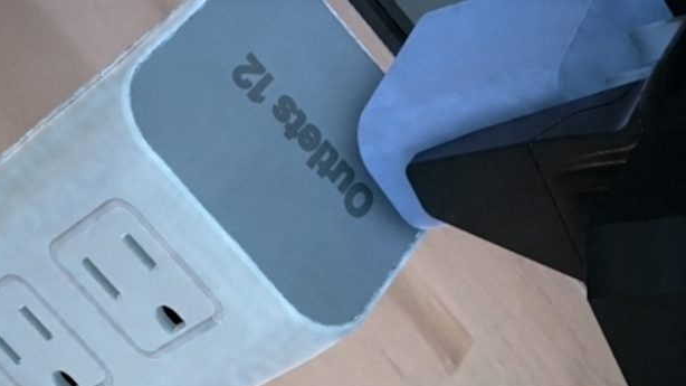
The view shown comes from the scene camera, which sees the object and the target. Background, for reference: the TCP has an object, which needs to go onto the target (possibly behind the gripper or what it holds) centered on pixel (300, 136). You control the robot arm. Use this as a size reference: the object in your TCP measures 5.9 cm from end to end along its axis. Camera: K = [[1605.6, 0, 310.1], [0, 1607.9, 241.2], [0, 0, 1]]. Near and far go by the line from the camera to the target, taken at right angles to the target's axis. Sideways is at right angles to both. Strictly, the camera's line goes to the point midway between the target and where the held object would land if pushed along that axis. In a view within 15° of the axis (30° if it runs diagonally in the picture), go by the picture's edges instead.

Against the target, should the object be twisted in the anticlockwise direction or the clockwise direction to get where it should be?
clockwise

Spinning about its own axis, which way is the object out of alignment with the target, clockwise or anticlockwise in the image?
It's out anticlockwise.

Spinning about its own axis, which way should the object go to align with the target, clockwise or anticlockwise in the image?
It should go clockwise.

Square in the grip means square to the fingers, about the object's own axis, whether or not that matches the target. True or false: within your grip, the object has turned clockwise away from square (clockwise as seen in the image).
False

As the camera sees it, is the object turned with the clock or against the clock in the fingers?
against

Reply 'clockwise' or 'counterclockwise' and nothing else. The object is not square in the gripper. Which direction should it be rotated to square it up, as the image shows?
clockwise

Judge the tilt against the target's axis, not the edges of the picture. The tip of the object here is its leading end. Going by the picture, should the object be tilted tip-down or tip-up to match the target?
tip-down

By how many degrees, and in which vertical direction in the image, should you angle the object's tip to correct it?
15° down

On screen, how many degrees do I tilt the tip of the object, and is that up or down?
15°, down

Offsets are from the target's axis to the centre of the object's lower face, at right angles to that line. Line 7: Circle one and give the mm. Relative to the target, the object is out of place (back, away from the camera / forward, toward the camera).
Back, away from the camera, 25.3 mm
